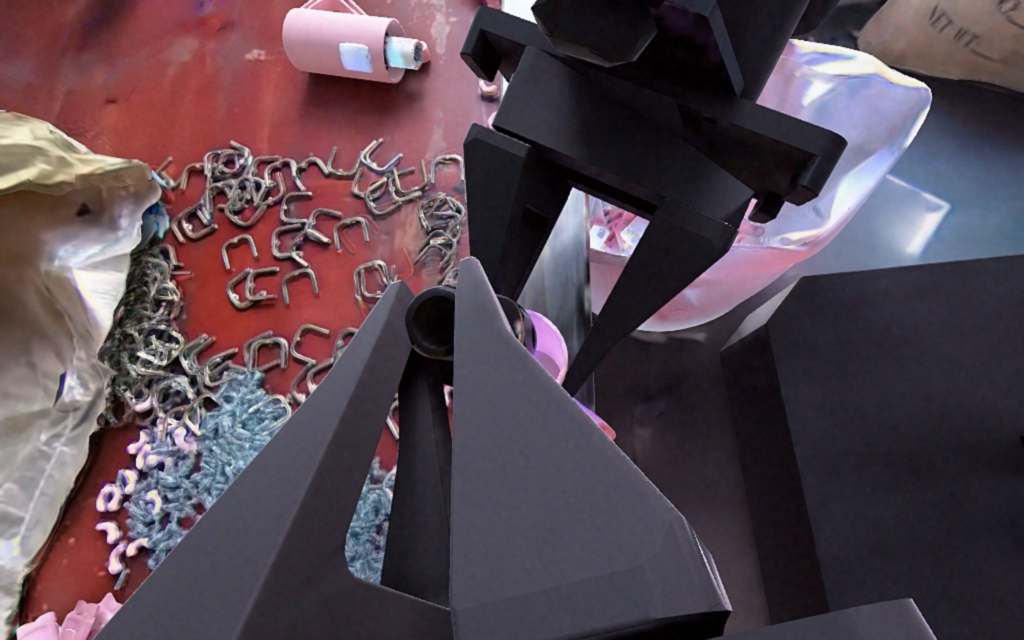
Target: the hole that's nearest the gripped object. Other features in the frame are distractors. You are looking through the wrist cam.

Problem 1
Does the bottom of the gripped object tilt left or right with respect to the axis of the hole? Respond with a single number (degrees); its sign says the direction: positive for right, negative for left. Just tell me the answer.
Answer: 3.5
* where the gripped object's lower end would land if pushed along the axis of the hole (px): [494, 344]
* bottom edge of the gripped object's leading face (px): [493, 386]
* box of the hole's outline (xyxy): [472, 313, 562, 402]
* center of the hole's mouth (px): [516, 357]
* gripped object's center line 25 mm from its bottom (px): [472, 334]
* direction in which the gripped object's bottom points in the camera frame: [0.17, 0.12, 0.98]
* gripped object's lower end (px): [492, 341]
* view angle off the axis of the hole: 11.9°
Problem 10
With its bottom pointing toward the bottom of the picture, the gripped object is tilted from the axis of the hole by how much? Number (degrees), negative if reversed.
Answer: -8.1
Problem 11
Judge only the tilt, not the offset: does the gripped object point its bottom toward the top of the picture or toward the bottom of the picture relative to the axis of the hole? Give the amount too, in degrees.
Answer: 8.1° up
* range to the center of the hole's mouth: 14.9 cm
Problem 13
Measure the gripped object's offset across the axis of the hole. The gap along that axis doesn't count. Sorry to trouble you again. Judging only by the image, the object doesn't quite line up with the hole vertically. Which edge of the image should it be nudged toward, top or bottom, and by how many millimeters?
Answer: Bottom, 4 mm
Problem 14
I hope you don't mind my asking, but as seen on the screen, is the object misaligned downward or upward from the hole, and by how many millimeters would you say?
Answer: Upward, 4 mm
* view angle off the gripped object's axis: 12.6°
